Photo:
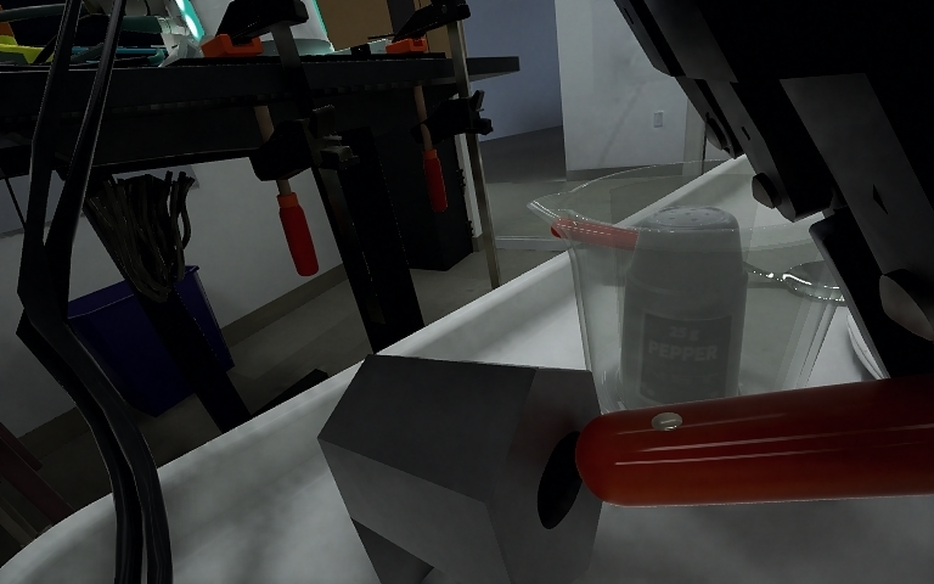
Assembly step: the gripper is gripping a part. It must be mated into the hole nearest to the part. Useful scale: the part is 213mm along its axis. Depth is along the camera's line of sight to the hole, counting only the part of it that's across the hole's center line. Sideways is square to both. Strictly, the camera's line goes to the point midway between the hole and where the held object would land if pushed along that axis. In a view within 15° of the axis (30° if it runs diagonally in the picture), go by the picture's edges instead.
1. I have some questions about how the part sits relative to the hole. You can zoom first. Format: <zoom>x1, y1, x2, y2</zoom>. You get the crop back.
<zoom>364, 14, 934, 584</zoom>
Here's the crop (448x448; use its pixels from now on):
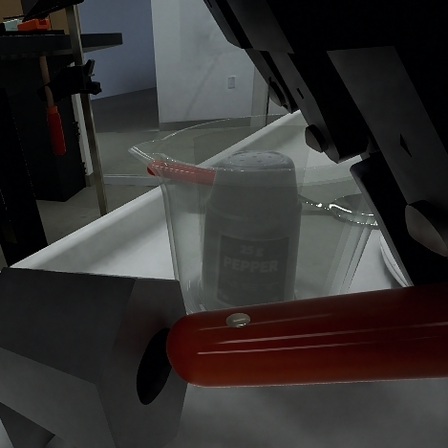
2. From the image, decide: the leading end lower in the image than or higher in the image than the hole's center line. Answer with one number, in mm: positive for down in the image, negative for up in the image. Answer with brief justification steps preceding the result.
Leading end at [167, 349], hole at [157, 363]
Gap along the axis ≈ 1.2 mm
Pushed straight in, it lands at [163, 348]
Its miss has a component of 16.2 px up in the image
Scale that way ≈ 4.7 px/mm
Offset = 16.2 / 4.7 = 3.4 mm
Answer: -3.4
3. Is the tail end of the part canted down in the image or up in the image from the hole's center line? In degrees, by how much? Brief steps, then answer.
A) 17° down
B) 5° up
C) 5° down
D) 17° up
Leading end at [167, 349]
30 mm back along its center line: [326, 337]
If it were straight, that would be at [337, 390]
The difference has a component of 53.2 px up in the image
At about 6.13 px/mm, that's 53.2 / 6.13 = 8.7 mm
Its tail end leans asin(8.7 / 30) = 17° that way, so its leading end points down in the image
Answer: D
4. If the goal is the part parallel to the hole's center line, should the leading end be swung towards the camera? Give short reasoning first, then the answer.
If it were straight, the part would be seen about 65° from end-on
It's seen about 72° from end-on
Its tail end leans 72 - 65 = 7° away from the camera, so its leading end points towards the camera
Answer: No
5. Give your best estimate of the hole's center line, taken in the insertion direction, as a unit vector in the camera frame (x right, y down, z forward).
[-0.74, 0.06, 0.67]
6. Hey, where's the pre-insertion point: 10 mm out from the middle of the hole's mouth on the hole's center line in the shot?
[202, 376]
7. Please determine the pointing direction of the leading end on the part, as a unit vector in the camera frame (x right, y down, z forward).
[-0.84, 0.27, 0.46]
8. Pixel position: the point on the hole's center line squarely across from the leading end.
[162, 364]
